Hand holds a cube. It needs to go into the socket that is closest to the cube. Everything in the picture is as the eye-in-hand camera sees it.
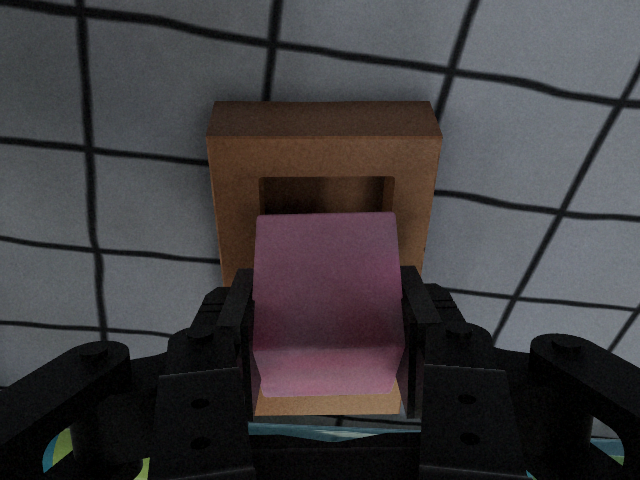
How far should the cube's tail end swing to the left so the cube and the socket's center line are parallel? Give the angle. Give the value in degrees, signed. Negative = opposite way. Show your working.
Leading end at (326,247)
30 mm back along its center line: (328,357)
If it were straight, that would be at (330,332)
The difference has a component of 2.5 px to the left
At about 4.32 px/mm, that's 2.5 / 4.32 = 0.6 mm
Its tail end leans asin(0.6 / 30) = 1° that way, so its leading end points to the right
So: -1

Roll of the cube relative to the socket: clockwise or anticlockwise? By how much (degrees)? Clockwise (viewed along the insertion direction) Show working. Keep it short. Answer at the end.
Across its leading end, its midline runs from (262,249) to (389,246)
Matched to the socket, that would run from (262,248) to (389,247)
So it's rolled about 2° anticlockwise
So: Anticlockwise, 2°

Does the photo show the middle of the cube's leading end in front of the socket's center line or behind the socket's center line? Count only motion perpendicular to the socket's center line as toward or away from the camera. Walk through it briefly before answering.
Leading end at (326,247), socket at (325,233)
Gap along the axis ≈ 8.4 mm
Pushed straight in, it lands at (325,228)
Its miss has a component of 5.0 px toward the viewer
Scale that way ≈ 2.88 px/mm
Offset = 5.0 / 2.88 = 1.7 mm
So: In front

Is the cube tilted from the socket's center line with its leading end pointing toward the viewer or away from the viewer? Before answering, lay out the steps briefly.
If it were straight, the cube would be seen about 39° from end-on
It's seen about 60° from end-on
Its tail end leans 60 - 39 = 21° away from the viewer, so its leading end points toward the viewer
So: Toward

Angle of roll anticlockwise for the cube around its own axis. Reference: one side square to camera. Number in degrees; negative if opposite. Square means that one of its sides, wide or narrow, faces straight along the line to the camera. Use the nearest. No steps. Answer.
0

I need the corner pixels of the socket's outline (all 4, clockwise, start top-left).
(257,176), (395,176), (384,283), (263,284)

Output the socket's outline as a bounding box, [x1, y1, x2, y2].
[257, 176, 395, 284]

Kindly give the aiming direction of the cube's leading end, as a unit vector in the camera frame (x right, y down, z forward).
[-0.02, -0.86, 0.51]

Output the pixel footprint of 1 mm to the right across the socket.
3.6

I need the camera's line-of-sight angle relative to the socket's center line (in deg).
38°
